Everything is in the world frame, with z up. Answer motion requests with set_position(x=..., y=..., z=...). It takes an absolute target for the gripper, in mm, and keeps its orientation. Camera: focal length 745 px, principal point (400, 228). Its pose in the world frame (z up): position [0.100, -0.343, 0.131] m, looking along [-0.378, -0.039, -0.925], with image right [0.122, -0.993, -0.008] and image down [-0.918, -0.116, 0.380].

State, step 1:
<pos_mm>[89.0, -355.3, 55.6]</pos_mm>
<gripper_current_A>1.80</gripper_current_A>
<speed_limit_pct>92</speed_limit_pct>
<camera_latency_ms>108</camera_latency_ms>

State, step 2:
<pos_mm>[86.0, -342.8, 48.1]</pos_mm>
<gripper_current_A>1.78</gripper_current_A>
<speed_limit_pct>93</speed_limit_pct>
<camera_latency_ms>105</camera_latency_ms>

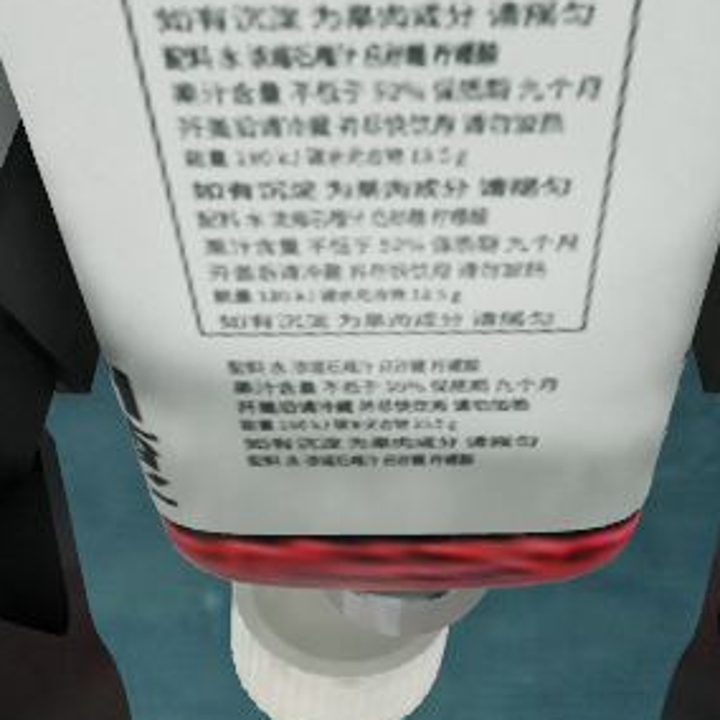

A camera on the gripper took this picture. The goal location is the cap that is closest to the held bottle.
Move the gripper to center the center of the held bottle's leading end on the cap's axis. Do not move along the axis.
set_position(x=86.0, y=-333.1, z=48.3)
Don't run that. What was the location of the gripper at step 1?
[89.0, -355.3, 55.6]
